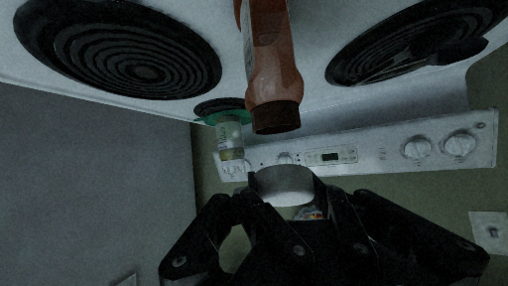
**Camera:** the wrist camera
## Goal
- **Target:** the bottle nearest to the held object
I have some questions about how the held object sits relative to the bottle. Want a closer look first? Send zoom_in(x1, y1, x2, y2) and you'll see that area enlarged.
zoom_in(220, 110, 340, 230)
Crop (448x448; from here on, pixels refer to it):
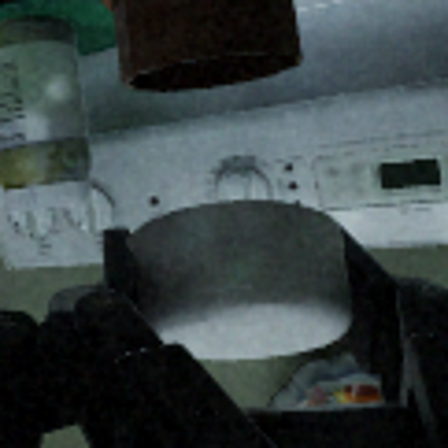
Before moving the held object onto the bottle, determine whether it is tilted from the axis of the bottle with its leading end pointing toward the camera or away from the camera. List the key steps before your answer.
If it were straight, the held object would be seen about 96° from end-on
It's seen about 70° from end-on
Its back end leans 96 - 70 = 26° toward the camera, so its leading end points away from the camera
=> away
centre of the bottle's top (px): (211, 75)
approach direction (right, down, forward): [-0.11, -0.99, 0.11]
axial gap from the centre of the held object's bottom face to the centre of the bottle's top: 44.0 mm
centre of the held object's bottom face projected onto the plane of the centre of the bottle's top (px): (209, 75)
